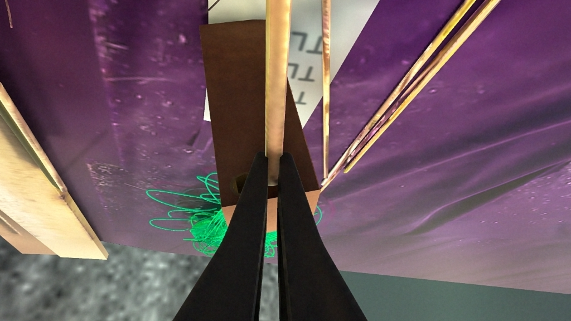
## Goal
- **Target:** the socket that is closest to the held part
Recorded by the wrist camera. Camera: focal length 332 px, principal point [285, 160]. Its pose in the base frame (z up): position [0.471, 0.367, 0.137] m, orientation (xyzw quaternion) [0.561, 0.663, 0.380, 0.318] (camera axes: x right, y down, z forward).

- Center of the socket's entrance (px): [247, 183]
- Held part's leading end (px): [273, 182]
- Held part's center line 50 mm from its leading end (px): [276, 67]
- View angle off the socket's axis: 27 deg
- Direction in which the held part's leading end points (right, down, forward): [-0.05, 0.50, 0.87]
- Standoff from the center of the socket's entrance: 3.7 mm
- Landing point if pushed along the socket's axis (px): [273, 187]
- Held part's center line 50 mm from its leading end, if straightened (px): [273, 65]

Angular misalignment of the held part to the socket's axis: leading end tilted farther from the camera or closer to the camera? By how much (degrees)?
Farther, 1 deg

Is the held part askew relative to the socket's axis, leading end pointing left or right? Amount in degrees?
Left, 1 deg

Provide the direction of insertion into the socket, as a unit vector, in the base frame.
[0.99, 0.13, 0.00]

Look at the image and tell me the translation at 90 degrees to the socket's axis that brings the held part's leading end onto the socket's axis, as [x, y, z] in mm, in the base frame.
[1.2, -8.5, -1.2]

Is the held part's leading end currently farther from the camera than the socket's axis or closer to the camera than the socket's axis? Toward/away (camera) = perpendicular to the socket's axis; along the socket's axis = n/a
Closer

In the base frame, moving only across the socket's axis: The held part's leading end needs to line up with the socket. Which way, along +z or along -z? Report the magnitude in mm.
-z, 1.2 mm
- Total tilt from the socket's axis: 1 deg
